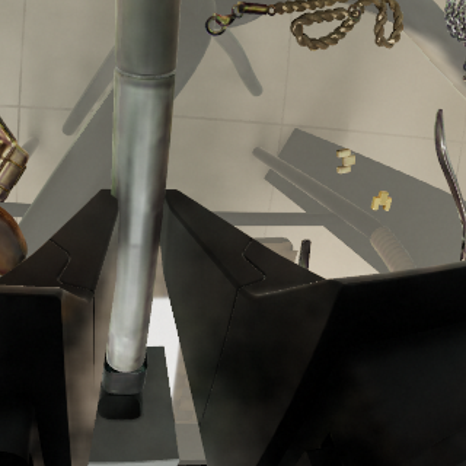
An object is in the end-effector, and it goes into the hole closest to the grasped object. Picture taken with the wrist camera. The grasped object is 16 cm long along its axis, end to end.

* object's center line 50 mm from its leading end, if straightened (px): (134,285)
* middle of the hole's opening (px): (120,401)
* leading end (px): (123,379)
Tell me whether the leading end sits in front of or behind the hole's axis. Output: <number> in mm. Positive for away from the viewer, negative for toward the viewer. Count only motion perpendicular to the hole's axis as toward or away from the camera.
-2
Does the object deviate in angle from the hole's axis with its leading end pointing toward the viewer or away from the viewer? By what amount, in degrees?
toward, 1°
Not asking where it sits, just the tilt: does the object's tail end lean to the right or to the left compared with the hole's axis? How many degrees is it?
left, 1°
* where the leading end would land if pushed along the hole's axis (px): (120,406)
